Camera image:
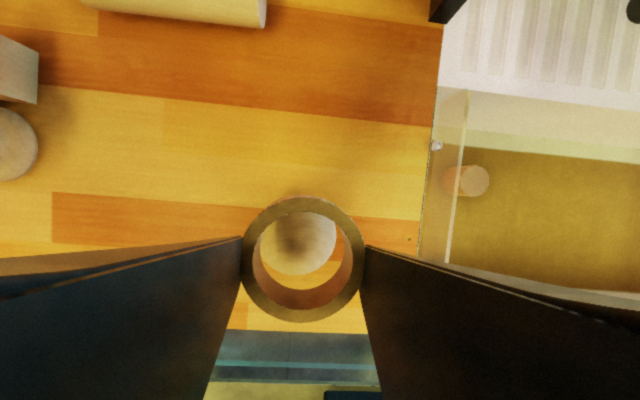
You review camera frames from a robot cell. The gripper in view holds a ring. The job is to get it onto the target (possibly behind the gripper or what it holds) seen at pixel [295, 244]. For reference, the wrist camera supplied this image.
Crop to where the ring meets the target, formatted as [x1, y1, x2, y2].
[190, 110, 370, 290]
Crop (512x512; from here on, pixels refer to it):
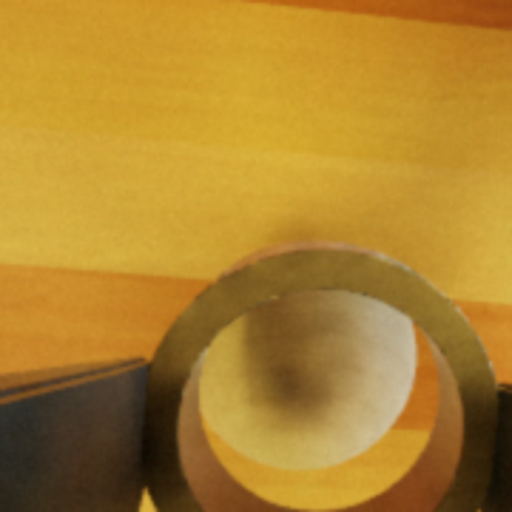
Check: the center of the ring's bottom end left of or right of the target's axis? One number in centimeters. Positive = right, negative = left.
0.31
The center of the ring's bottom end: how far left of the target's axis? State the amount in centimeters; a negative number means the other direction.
-0.31
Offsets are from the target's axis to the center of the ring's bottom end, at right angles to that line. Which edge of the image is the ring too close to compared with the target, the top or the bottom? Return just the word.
top
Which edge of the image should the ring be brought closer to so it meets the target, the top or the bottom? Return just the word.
bottom
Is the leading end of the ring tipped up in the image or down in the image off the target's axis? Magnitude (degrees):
0°
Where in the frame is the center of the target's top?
[300, 381]
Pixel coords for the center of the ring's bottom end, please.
[320, 394]
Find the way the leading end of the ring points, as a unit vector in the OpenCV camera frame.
[-0.08, -0.08, 0.99]
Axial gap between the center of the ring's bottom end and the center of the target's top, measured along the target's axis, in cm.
Unclear from nearly end-on: probably 1.10 to 2.30 cm. A look from the side would help.
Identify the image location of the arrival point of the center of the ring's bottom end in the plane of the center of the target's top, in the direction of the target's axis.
[320, 369]
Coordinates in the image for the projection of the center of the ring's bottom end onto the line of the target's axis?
[297, 408]
